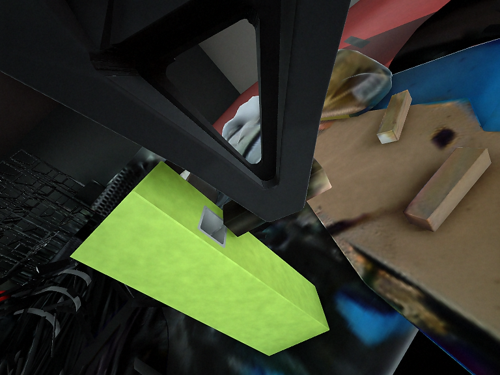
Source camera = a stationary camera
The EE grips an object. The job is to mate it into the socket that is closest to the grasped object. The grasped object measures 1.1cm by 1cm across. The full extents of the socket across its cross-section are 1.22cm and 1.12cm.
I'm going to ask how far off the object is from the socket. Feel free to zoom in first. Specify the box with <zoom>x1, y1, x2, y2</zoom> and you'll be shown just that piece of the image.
<zoom>190, 180, 290, 280</zoom>
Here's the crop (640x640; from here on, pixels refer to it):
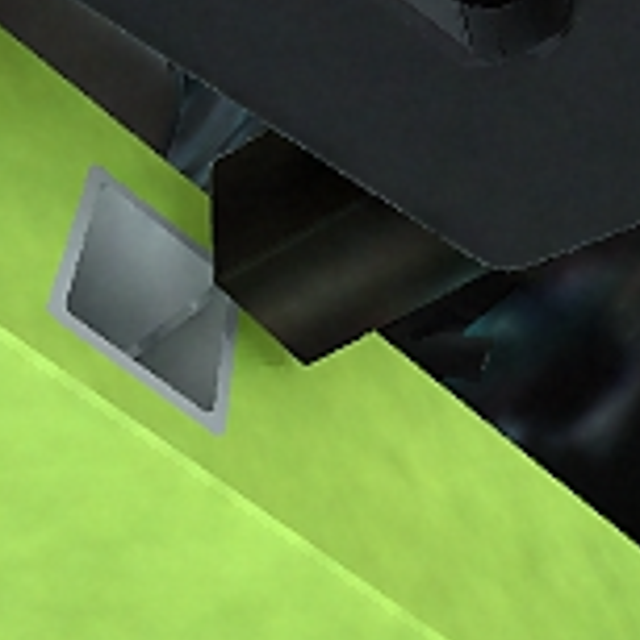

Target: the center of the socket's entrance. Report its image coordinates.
(155, 293)

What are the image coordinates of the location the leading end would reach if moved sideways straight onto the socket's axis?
(195, 262)

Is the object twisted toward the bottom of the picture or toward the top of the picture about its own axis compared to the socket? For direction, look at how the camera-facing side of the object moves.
down

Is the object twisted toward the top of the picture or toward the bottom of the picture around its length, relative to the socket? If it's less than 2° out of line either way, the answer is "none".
down

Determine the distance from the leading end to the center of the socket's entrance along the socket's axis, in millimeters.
4 mm

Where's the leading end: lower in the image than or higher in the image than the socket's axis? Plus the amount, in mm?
lower, 2 mm

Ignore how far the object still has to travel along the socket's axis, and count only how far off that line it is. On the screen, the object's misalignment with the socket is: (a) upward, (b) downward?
(b) downward

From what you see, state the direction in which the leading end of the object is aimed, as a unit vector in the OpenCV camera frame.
[-0.84, 0.49, 0.22]

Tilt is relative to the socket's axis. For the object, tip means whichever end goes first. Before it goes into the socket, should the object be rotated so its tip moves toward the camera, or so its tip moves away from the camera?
It should be rotated so its tip moves away from the camera.

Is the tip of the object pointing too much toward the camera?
Yes

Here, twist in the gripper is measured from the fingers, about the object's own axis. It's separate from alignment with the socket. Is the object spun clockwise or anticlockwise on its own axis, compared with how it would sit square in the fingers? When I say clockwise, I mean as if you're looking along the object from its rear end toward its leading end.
anticlockwise

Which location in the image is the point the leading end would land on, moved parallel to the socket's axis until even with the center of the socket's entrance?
(215, 295)

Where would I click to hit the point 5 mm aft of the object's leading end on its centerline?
(320, 229)

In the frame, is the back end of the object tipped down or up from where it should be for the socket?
down

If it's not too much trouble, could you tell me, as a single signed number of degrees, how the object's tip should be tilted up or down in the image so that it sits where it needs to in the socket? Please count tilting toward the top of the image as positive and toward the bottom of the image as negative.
-8°

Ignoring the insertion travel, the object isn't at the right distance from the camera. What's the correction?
Bring it closer to the camera.

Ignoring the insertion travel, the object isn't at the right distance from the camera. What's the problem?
It's too far from the camera.

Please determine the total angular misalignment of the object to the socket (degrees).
10°
